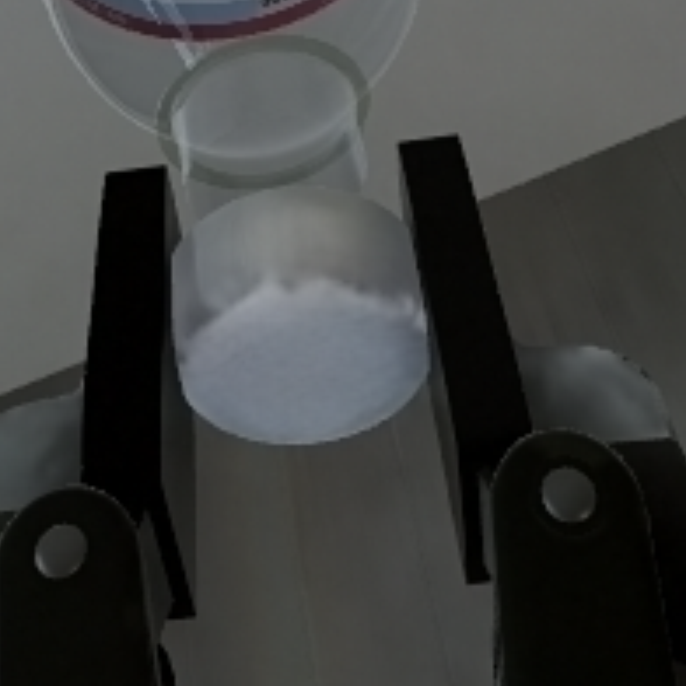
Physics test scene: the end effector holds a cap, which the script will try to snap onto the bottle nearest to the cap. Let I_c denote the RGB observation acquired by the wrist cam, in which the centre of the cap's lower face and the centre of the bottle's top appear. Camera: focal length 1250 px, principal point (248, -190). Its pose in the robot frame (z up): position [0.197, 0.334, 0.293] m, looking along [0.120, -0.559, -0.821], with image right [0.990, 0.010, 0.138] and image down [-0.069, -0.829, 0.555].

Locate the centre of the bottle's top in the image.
(276, 180)
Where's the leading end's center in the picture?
(294, 275)
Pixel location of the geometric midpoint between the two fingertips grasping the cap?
(288, 208)
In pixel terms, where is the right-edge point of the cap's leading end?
(422, 256)
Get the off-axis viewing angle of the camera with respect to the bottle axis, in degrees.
51
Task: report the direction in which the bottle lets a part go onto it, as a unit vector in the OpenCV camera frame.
[-0.14, -0.55, 0.82]
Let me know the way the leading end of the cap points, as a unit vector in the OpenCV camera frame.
[-0.05, -0.49, 0.87]
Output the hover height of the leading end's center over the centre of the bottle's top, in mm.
15
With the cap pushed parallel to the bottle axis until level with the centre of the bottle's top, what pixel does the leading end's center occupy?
(274, 169)
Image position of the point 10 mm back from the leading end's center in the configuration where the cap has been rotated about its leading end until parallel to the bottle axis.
(310, 358)
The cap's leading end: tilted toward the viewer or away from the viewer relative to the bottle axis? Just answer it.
away
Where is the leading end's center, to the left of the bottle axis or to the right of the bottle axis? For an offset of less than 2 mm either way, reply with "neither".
neither
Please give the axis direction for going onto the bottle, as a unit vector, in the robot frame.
[0.00, 0.00, -1.00]
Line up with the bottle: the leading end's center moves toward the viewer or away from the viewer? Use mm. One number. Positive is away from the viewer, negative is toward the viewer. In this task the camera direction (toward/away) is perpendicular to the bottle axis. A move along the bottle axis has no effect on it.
+2
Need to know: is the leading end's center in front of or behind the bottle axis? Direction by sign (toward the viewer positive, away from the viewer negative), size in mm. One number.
+2
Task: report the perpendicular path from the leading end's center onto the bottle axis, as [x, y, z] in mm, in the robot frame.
[0.4, -2.0, 0.0]
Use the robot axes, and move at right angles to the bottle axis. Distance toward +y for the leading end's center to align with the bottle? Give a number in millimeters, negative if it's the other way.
-2
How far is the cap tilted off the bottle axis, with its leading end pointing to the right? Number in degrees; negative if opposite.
+4
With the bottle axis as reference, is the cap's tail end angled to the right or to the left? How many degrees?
4° left
